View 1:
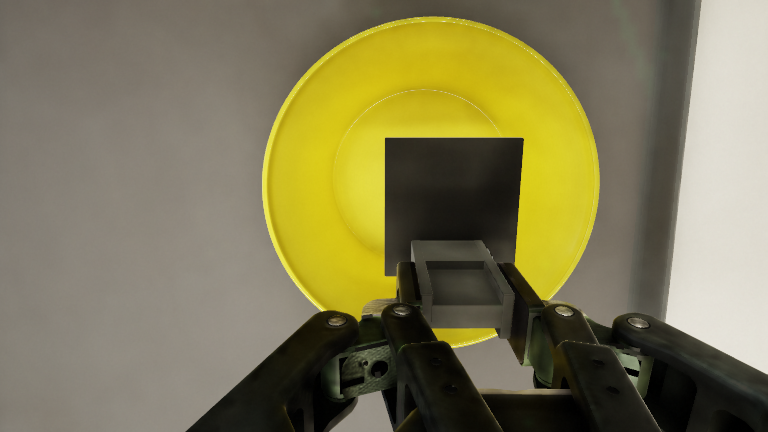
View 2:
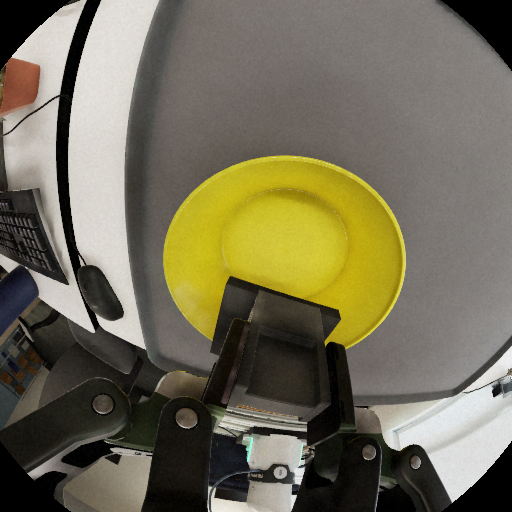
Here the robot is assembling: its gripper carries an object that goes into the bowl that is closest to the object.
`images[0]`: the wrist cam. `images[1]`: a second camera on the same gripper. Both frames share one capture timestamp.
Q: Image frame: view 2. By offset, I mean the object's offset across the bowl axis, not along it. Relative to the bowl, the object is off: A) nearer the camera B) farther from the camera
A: B

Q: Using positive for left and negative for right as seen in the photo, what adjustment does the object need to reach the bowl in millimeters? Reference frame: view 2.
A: -8.0 mm

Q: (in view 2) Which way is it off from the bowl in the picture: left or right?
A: Left

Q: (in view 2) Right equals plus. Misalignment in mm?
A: -8.0 mm

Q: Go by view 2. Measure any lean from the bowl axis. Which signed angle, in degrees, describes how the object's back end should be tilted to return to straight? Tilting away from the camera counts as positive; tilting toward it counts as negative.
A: +6.0°

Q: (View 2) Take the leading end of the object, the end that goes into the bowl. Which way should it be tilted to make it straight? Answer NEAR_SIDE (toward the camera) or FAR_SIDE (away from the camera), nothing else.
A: NEAR_SIDE
